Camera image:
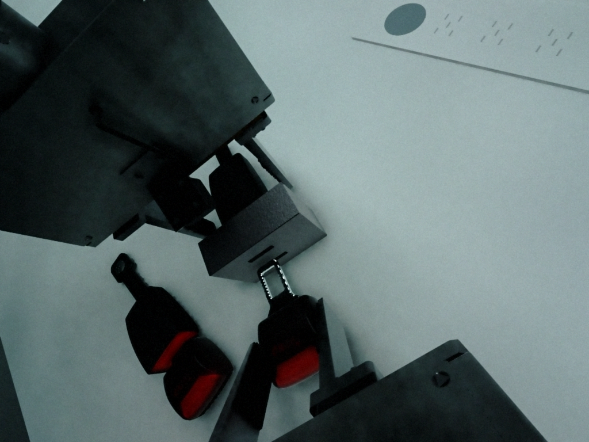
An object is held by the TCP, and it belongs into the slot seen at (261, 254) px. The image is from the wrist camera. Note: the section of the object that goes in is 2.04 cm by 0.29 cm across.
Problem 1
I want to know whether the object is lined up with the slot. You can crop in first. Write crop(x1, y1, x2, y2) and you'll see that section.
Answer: crop(200, 240, 340, 380)
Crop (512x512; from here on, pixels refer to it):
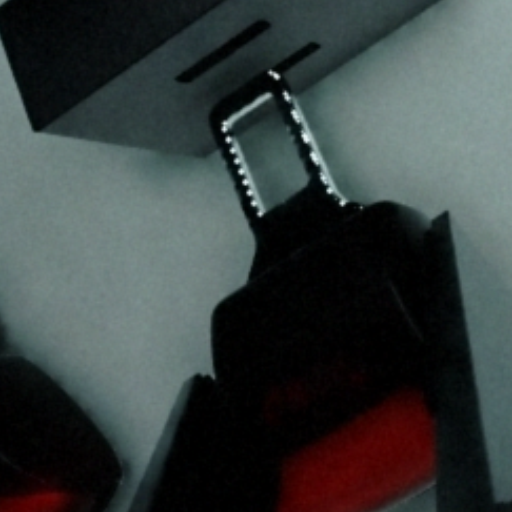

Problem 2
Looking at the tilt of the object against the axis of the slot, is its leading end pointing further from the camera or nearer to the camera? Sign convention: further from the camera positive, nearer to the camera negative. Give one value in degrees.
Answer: 6

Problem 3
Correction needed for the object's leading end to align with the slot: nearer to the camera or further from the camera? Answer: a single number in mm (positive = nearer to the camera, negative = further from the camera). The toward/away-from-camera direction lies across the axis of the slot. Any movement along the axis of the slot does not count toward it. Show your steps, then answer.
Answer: Leading end at [241, 88], slot at [223, 52]
Gap along the axis ≈ 3.0 mm
Pushed straight in, it lands at [236, 77]
Its miss has a component of 28.2 px further from the camera
Scale that way ≈ 1.78 px/mm
Offset = 28.2 / 1.78 = 15.8 mm
So: 15.8

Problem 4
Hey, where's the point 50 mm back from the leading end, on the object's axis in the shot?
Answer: [329, 296]

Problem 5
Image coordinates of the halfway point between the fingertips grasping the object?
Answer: [347, 347]

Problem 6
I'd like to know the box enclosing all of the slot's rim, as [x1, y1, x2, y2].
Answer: [172, 19, 273, 84]

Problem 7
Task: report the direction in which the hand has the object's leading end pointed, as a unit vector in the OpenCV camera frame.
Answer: [-0.40, -0.74, 0.53]

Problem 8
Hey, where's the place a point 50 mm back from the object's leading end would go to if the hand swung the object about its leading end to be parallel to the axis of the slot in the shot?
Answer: [339, 297]

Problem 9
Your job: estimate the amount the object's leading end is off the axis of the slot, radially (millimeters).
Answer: 15.8 mm
